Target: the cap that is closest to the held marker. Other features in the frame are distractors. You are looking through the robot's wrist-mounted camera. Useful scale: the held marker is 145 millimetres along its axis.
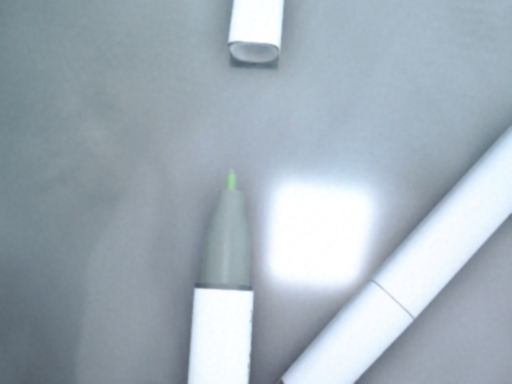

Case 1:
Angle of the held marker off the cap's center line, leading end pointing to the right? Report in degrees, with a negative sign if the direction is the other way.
-2

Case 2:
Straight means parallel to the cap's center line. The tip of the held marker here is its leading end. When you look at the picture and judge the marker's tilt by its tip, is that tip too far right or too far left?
The tip is too far left.

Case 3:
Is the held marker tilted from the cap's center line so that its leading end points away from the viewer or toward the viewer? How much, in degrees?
0 degrees

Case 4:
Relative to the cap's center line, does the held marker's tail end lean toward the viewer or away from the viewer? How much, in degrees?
0 degrees

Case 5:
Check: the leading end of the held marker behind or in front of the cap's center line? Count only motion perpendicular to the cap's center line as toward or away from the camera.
In front

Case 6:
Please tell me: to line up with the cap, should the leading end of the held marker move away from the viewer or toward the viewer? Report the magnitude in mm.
Away, 6.3 mm
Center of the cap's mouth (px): [253, 53]
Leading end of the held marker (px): [232, 168]
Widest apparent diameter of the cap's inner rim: 44 px
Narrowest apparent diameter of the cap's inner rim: 18 px
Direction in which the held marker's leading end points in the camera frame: [0.05, -0.98, 0.17]
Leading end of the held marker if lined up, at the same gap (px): [241, 174]
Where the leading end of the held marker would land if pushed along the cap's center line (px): [245, 42]
